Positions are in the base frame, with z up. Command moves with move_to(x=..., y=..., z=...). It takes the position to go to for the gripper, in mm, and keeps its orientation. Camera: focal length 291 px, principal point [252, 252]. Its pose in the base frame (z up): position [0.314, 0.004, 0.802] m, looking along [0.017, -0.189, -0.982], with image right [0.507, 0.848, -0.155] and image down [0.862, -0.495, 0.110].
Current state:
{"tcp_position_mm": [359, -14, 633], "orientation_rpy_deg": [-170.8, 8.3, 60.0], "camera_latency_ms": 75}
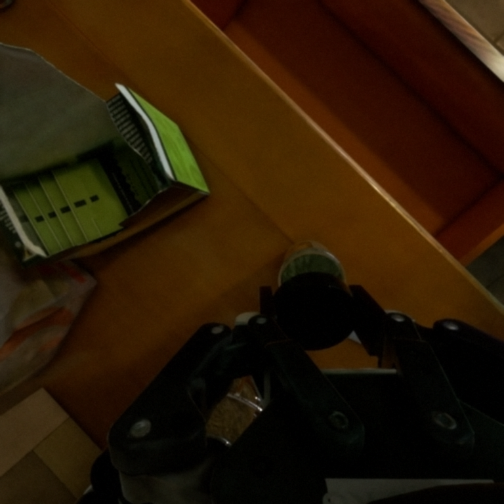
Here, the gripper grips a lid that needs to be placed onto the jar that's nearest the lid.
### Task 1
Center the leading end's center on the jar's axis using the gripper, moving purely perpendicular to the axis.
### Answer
move_to(x=353, y=-9, z=633)
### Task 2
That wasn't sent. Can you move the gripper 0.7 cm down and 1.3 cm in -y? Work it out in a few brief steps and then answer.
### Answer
Now at [359, -14, 633]
Move by [0, -13, -7]
x: 359 + 0 = 359
y: -14 - 13 = -27
z: 633 - 7 = 626
Answer: move_to(x=359, y=-27, z=626)
